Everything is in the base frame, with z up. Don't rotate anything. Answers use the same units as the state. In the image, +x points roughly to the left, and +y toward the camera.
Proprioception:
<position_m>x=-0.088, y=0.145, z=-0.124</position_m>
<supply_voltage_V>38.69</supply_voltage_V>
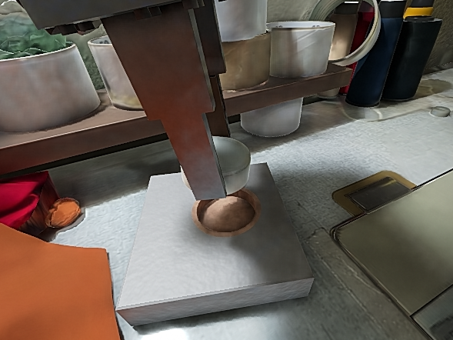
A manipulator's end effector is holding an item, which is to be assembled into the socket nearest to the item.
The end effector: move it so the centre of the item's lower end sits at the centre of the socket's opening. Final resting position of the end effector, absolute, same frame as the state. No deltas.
x=-0.092, y=0.145, z=-0.156
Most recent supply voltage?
38.69 V
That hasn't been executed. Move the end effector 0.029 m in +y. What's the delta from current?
x=0.000, y=0.029, z=0.000
